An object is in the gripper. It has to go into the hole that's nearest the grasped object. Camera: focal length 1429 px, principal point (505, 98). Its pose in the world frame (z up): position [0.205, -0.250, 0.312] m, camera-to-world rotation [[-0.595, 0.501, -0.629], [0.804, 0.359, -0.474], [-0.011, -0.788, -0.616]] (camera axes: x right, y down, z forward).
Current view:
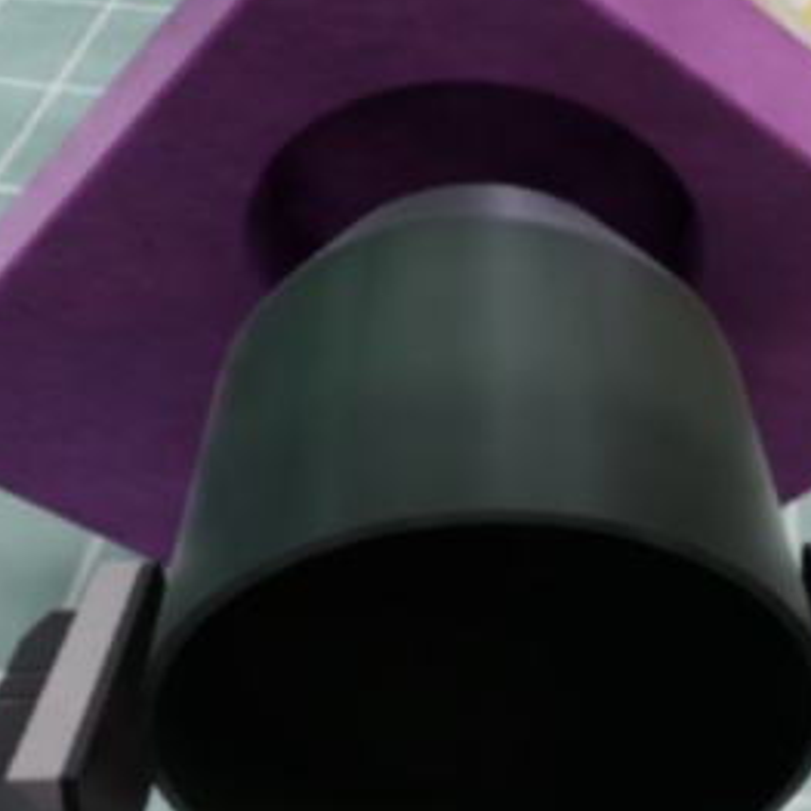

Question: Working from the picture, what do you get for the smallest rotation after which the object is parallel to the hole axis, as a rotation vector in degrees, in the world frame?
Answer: [-2, 3, -5]
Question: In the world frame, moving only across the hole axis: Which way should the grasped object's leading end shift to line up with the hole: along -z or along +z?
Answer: +z
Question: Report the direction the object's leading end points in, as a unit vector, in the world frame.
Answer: [-0.78, -0.62, -0.07]
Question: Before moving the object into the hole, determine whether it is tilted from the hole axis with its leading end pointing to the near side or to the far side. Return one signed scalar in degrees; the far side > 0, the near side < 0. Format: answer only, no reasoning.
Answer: 4
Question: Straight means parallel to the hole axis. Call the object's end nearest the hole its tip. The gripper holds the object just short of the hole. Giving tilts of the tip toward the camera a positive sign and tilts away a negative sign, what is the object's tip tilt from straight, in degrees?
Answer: -4°
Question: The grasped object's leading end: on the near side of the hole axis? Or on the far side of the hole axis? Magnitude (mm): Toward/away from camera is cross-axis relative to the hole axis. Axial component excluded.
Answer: Far side, 7 mm
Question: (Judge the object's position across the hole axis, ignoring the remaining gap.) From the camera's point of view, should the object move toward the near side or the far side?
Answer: Toward the near side.
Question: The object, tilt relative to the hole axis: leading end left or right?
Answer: Left
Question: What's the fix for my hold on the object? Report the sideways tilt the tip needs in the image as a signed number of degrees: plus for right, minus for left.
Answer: 4°
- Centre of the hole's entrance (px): (473, 264)
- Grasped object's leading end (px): (477, 313)
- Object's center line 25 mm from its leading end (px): (479, 439)
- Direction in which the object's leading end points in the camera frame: [-0.03, -0.56, 0.83]
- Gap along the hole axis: 3 mm
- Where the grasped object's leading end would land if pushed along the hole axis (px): (478, 297)
